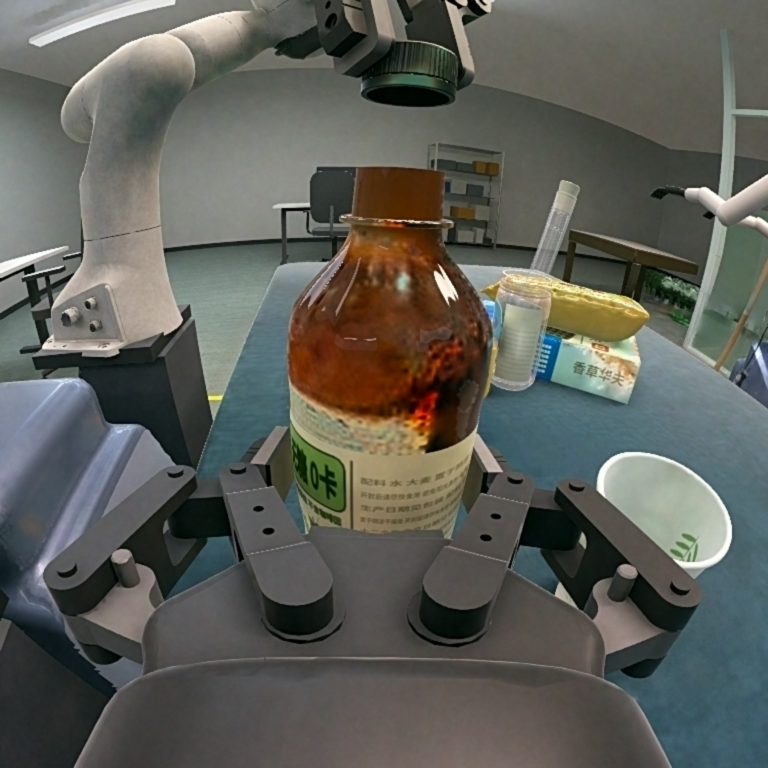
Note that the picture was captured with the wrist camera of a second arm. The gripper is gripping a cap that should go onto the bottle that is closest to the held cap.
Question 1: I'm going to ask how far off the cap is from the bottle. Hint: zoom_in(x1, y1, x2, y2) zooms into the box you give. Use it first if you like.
zoom_in(300, 0, 510, 210)
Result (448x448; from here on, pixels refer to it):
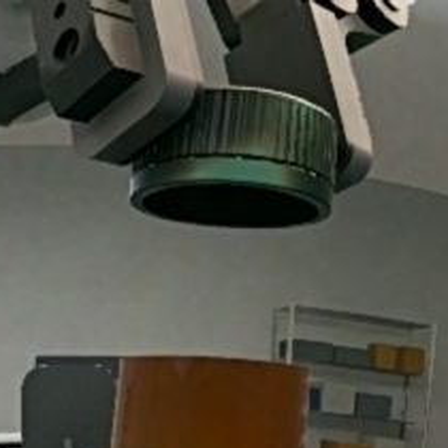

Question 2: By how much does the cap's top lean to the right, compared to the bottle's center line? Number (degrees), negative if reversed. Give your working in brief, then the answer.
Bottom at x=230, y=207
10 mm back along its center line: x=233, y=150
If it were straight, that would be at x=233, y=150
The difference has a component of 0.2 px to the right
At about 6.58 px/mm, that's 0.2 / 6.58 = 0.0 mm
Its top leans asin(0.0 / 10) = 0° that way
Answer: 0

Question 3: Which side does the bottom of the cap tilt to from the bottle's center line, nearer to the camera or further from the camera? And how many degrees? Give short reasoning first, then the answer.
Bottom at x=230, y=207
10 mm back along its center line: x=233, y=150
If it were straight, that would be at x=233, y=150
The difference has a component of 0.3 px further from the camera
At about 1.79 px/mm, that's 0.3 / 1.79 = 0.2 mm
Its top leans asin(0.2 / 10) = 1° that way, so its bottom points nearer to the camera
Answer: 1 degree nearer
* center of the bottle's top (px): x=215, y=362
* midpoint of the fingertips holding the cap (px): x=228, y=131
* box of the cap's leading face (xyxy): [129, 180, 332, 229]
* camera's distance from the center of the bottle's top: 11.5 cm
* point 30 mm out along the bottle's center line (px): x=225, y=153
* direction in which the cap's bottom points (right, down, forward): [-0.05, 0.88, 0.47]
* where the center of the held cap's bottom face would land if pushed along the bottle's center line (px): x=222, y=368
